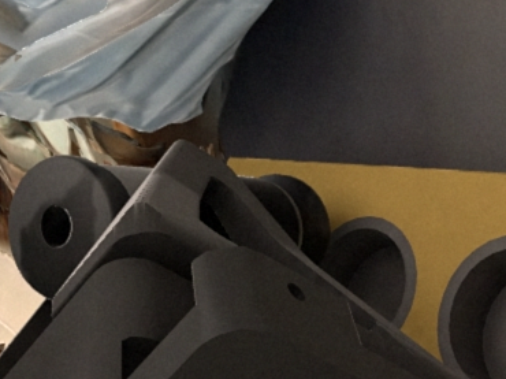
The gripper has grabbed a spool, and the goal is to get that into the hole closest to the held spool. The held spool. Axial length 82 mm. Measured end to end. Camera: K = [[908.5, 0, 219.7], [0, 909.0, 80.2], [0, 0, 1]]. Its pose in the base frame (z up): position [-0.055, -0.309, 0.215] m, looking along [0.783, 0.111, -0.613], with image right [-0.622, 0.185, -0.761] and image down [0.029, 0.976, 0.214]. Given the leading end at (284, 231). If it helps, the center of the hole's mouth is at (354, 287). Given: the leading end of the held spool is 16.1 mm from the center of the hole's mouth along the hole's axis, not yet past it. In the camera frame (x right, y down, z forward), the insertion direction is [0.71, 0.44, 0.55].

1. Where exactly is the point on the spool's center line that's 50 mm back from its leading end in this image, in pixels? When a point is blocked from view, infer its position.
(163, 229)
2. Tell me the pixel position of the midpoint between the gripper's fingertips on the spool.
(159, 205)
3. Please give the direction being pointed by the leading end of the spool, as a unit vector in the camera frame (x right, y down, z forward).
[0.58, 0.14, 0.80]
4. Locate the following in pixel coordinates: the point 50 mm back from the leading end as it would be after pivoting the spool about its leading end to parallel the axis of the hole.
(139, 155)
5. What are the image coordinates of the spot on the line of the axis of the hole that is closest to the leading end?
(313, 266)
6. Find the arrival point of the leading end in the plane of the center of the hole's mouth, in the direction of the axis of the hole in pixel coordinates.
(324, 252)
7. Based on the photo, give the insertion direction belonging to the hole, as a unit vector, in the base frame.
[0.00, 0.62, -0.78]
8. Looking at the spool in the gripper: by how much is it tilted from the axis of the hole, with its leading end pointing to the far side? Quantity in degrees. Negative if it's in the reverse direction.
19.4
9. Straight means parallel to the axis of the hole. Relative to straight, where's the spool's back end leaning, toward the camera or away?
It's leaning toward the camera.
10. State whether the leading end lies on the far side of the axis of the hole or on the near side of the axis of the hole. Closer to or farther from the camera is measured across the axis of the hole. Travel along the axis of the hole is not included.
far side
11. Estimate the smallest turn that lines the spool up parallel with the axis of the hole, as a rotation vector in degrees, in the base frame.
[18, 12, 10]
